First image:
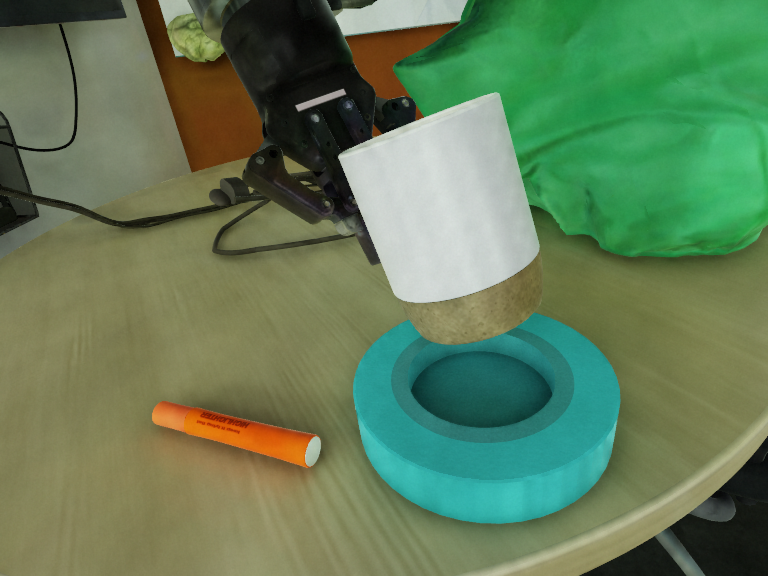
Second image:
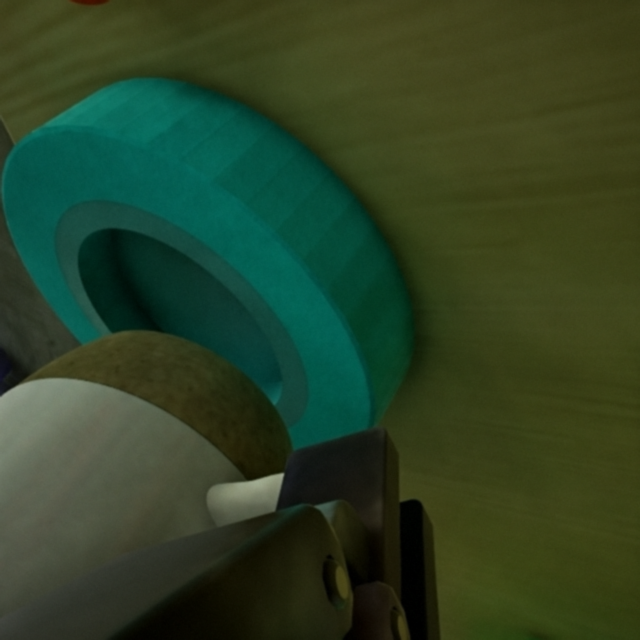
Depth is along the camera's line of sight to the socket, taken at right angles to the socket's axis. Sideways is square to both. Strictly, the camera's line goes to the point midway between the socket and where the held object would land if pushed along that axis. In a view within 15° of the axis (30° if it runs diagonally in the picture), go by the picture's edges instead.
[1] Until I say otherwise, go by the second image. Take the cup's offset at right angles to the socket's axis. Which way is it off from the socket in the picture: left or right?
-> Right

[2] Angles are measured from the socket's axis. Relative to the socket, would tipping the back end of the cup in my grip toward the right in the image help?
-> No

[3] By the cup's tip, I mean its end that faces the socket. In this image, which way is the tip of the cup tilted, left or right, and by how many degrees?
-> Left, 1.8 degrees

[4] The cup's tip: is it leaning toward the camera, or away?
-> away

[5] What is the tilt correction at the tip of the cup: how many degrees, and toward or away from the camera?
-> 17.1° toward the camera
